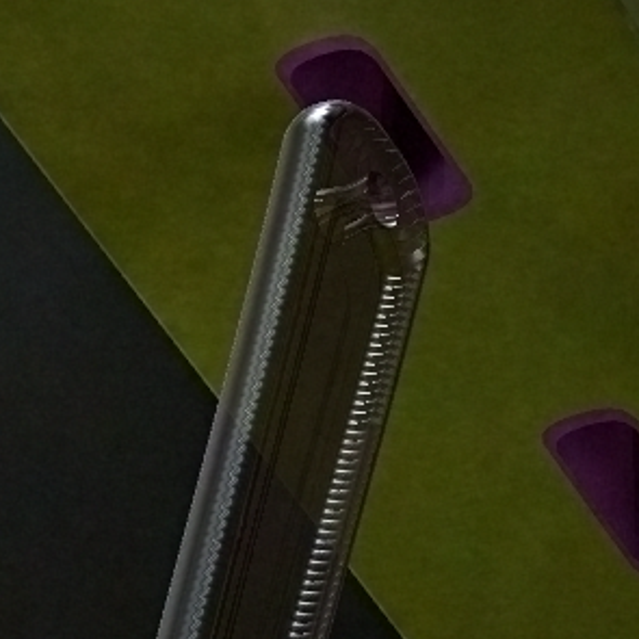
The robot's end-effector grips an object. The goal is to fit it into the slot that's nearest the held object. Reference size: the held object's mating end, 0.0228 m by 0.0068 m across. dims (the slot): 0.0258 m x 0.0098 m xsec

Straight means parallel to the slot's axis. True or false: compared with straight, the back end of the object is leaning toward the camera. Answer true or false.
true

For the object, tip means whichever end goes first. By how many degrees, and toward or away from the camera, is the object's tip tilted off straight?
6 degrees, away from the camera.

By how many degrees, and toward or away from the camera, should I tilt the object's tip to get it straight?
6 degrees, toward the camera.

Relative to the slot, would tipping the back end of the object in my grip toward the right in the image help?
Yes

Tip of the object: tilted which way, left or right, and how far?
8° to the right

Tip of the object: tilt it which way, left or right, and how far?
8° to the left

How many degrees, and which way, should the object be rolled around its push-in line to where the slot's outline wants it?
4° clockwise.

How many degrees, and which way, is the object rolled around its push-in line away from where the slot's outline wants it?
4° counterclockwise.

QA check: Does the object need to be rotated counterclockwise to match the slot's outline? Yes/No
No
